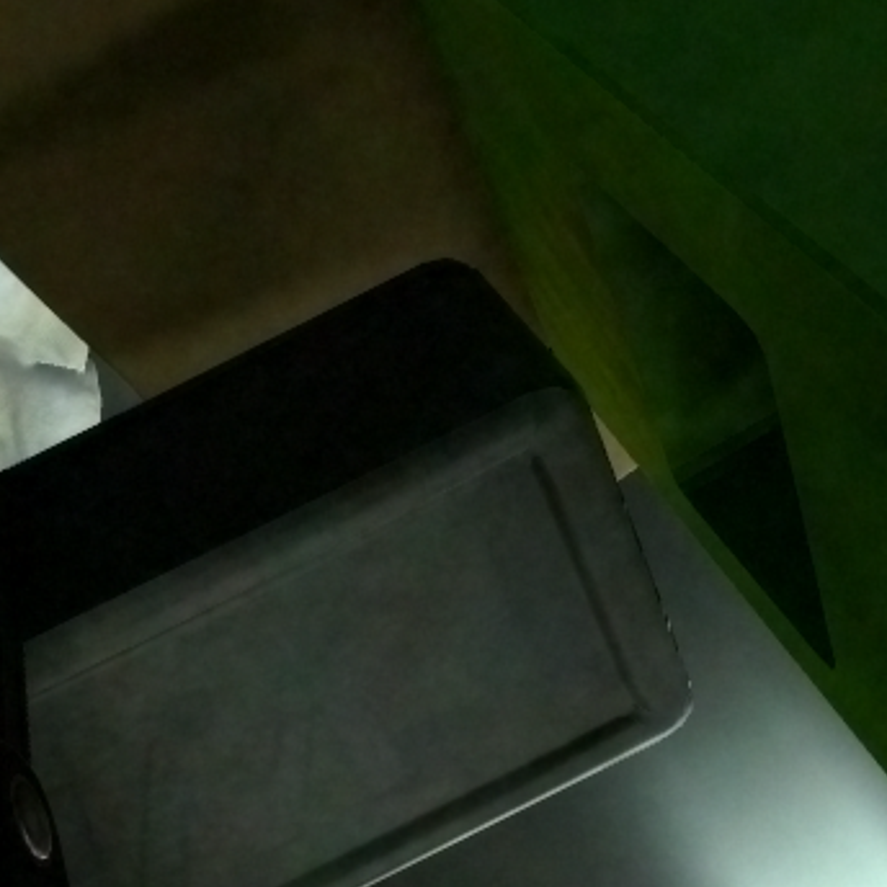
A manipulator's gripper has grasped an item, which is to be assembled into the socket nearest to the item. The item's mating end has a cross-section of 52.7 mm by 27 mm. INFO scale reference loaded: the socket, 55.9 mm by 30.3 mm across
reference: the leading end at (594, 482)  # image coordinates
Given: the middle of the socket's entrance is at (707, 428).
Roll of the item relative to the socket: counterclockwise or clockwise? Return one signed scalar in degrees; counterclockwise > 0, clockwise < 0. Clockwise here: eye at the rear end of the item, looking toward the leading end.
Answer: 7
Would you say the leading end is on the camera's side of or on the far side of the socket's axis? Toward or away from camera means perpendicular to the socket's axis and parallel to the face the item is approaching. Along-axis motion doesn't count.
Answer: Far side
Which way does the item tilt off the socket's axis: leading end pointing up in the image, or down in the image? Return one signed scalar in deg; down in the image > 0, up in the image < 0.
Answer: 3
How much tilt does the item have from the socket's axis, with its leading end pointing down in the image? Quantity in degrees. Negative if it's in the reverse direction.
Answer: 3
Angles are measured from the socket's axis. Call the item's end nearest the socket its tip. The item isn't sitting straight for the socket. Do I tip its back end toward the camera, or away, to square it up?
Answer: Away
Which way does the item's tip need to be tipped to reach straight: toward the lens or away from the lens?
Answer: Toward the lens, by 2°.
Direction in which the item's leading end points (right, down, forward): [0.89, -0.45, 0.01]
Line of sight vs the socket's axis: 77 deg
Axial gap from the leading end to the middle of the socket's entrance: 11.6 mm
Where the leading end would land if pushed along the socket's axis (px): (692, 426)
